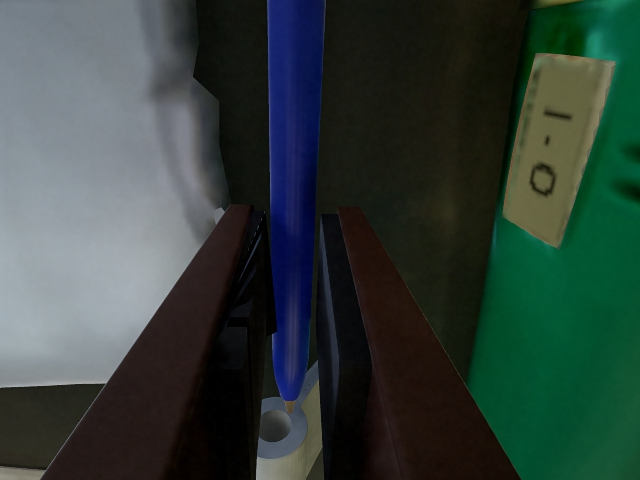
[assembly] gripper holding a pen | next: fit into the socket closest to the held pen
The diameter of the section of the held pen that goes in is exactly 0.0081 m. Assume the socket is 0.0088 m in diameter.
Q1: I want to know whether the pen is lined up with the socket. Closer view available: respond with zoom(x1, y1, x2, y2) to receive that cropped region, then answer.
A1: zoom(230, 320, 390, 480)
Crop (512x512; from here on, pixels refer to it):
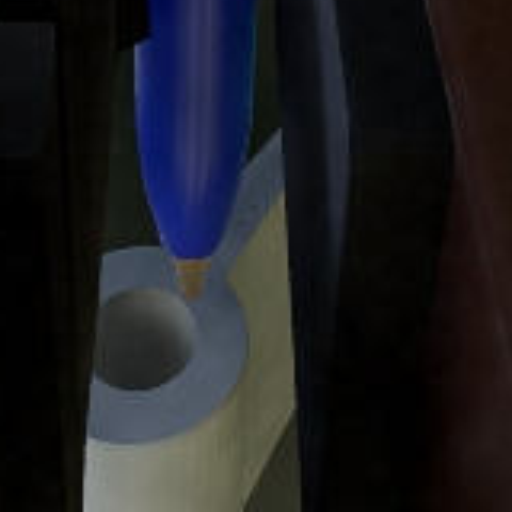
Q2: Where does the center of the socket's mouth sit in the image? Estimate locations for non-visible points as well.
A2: (140, 337)
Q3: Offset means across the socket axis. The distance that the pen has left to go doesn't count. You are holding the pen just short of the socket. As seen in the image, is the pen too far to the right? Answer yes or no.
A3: Yes
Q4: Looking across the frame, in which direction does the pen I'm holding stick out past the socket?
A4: To the right.
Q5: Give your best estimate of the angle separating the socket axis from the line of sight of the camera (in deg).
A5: 35.5
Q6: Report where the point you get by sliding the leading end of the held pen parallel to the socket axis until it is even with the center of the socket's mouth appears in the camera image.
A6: (190, 316)
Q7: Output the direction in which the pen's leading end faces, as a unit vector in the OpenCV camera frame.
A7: [-0.05, 0.89, 0.46]
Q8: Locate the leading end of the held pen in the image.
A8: (190, 303)
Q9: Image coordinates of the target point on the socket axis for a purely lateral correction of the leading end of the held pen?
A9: (139, 323)
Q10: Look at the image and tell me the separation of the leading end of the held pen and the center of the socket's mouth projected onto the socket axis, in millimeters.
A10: 1.6
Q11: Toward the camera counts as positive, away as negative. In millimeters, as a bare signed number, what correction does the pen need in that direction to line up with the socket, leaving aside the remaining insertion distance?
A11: 1.4
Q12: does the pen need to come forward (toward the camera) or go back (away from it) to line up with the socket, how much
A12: forward, 1.4 mm
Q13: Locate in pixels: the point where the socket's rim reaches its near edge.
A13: (139, 391)
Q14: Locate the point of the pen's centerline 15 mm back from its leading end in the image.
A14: (193, 167)
